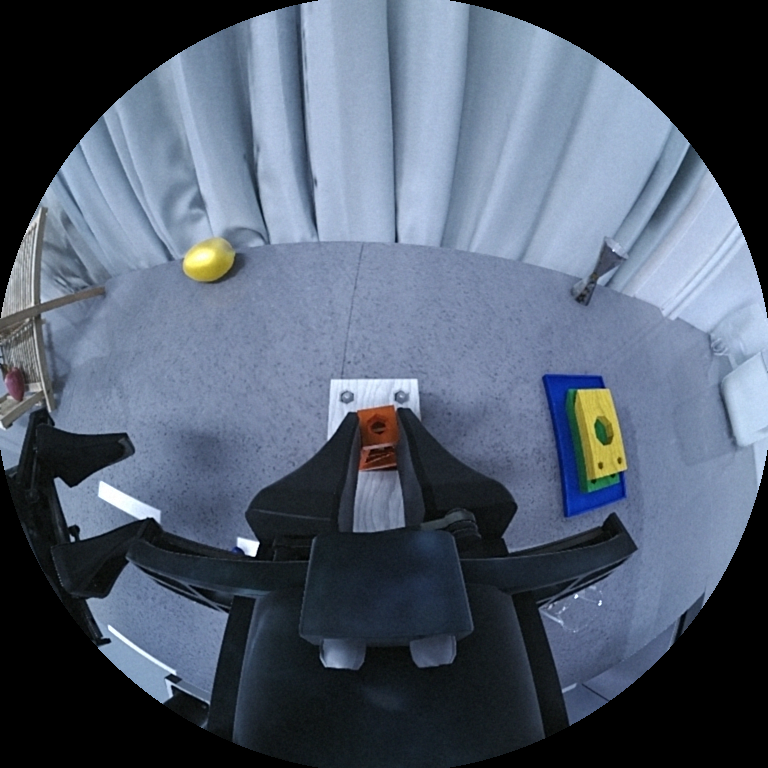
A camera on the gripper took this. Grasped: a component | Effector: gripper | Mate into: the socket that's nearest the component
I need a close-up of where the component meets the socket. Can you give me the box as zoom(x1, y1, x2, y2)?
zoom(330, 380, 430, 480)
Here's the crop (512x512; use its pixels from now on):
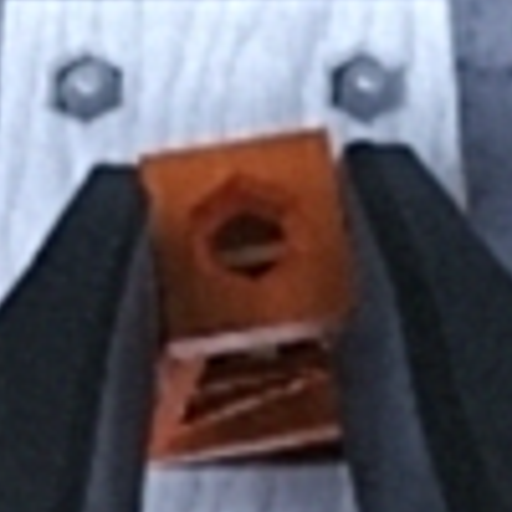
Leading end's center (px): x=245, y=320
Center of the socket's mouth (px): x=228, y=326
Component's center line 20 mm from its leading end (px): x=247, y=283
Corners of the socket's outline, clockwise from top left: x=92, y=194, x=362, y=193, x=371, y=461, x=86, y=463
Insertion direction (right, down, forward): [-0.03, 0.42, 0.91]
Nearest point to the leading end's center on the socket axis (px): x=228, y=324
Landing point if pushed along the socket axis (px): x=245, y=322
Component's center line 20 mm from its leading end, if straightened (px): x=247, y=279

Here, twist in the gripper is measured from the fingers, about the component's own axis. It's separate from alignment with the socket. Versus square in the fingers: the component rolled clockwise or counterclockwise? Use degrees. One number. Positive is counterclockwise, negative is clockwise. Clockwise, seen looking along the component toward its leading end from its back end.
+9

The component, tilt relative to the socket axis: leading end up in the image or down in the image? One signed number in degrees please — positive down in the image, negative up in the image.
-1

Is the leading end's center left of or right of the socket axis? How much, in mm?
2.0 mm right

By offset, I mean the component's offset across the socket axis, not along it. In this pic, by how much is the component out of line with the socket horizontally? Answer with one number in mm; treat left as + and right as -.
-2.0 mm

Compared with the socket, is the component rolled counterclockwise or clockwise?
Counterclockwise

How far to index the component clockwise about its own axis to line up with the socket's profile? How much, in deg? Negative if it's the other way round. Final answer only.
+9
